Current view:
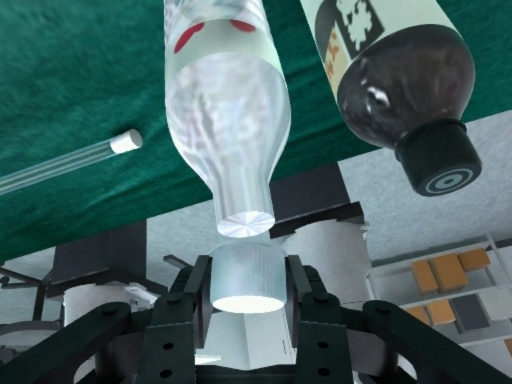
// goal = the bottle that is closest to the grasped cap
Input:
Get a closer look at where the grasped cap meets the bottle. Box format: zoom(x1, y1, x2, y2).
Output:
zoom(170, 170, 310, 310)
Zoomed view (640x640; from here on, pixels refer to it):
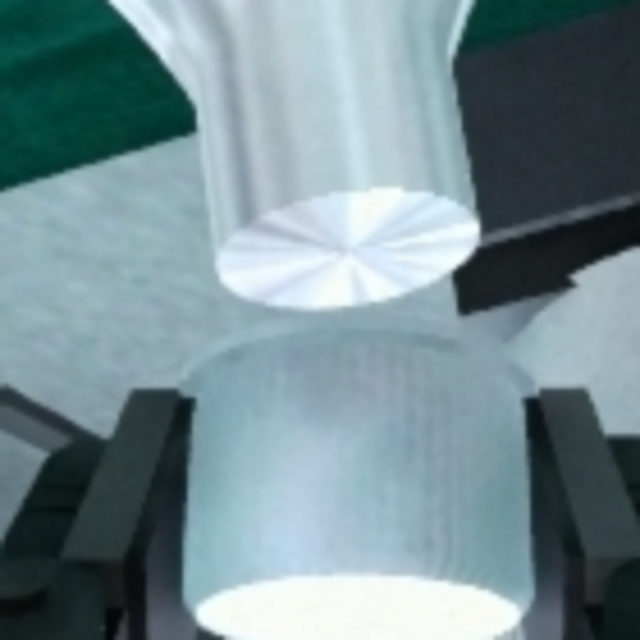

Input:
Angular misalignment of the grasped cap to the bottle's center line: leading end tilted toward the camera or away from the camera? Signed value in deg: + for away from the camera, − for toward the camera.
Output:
2

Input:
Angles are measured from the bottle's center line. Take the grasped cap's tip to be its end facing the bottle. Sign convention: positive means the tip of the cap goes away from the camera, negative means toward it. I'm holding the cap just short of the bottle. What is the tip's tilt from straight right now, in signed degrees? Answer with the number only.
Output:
2

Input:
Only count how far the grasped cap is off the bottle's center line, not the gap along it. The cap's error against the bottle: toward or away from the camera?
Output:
Away

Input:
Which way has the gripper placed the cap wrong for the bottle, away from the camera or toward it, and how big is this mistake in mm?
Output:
Away from the camera, 5.2 mm.

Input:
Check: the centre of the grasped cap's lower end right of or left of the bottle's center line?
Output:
left

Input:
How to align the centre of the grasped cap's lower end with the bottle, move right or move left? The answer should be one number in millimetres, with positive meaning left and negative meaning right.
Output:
-0.9

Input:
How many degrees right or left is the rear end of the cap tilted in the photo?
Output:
9° left.
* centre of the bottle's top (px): [349, 254]
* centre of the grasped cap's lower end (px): [360, 386]
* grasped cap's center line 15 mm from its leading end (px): [358, 540]
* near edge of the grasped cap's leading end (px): [349, 312]
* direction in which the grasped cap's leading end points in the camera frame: [0.00, -0.85, 0.53]
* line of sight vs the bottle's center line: 66 degrees
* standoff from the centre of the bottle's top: 11.6 mm
